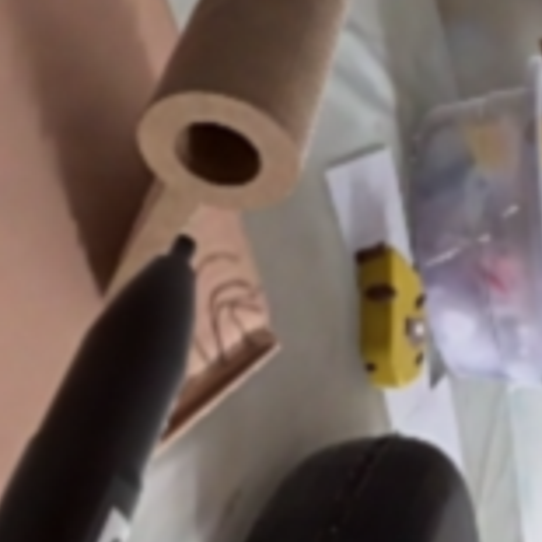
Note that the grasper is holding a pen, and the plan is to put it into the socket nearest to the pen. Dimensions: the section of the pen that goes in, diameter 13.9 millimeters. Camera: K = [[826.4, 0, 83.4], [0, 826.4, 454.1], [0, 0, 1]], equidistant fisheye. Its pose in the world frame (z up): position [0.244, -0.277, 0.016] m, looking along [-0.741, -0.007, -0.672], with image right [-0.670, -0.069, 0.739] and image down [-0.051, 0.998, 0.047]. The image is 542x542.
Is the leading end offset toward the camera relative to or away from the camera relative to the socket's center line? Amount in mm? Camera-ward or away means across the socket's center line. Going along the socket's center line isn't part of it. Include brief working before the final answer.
Leading end at [189, 235], socket at [216, 155]
Gap along the axis ≈ 23.1 mm
Pushed straight in, it lands at [231, 125]
Its miss has a component of 33.1 px toward the camera
Scale that way ≈ 4.19 px/mm
Offset = 33.1 / 4.19 = 7.9 mm
So: toward, 7.9 mm

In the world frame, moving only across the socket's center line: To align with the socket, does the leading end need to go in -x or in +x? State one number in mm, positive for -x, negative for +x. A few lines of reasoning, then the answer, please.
Move right ≈ -0.5 mm, along [-0.63, 0.30, 0.72]
Move away from the camera ≈ 7.9 mm, along [-0.65, 0.31, -0.70]
x: -0.5 × -0.63 + 7.9 × -0.65 = -4.8 mm
So: 4.8

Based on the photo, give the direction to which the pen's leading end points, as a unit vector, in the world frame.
[-0.49, -0.87, 0.00]

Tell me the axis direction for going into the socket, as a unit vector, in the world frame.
[-0.43, -0.90, 0.00]

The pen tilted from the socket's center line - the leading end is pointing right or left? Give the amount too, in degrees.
right, 2 degrees

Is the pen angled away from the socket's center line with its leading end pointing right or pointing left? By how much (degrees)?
right, 2 degrees

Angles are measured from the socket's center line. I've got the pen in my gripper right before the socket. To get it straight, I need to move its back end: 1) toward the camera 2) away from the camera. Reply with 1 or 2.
2

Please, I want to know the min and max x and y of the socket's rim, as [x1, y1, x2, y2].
[172, 121, 261, 187]

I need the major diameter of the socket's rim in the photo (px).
93 px

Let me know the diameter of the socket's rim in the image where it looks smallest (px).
60 px

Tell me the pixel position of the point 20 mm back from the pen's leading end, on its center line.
[138, 347]

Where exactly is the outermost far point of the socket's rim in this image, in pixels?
[206, 182]

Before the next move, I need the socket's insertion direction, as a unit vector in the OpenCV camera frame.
[0.35, -0.88, 0.33]

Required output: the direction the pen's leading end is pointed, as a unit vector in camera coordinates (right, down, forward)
[0.38, -0.85, 0.37]

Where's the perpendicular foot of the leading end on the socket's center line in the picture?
[174, 263]

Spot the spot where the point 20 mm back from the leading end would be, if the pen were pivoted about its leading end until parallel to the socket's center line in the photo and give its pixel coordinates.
[142, 353]

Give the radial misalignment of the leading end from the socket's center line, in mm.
7.9 mm
